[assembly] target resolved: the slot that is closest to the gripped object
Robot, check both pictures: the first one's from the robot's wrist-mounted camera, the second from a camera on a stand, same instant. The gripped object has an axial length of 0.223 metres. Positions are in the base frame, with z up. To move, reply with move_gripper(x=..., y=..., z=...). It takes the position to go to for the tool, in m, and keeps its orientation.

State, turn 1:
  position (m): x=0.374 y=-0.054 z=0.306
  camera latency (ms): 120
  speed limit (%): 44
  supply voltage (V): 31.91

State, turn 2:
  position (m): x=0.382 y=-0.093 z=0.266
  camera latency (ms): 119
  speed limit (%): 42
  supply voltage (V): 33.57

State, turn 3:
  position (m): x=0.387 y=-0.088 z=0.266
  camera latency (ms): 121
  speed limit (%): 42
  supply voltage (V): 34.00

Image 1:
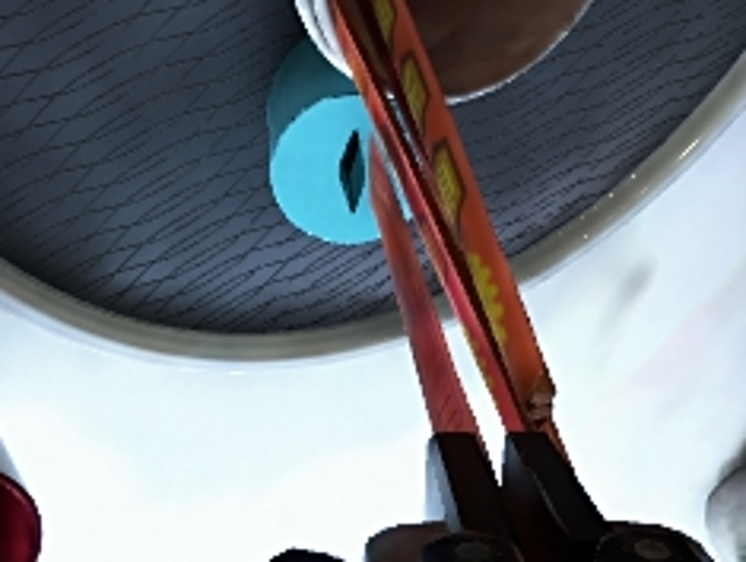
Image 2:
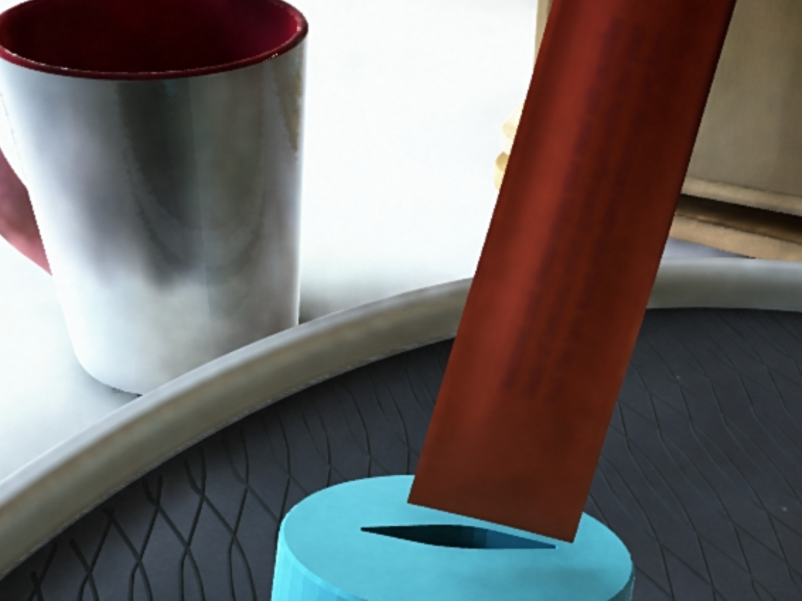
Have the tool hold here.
move_gripper(x=0.387, y=-0.088, z=0.266)
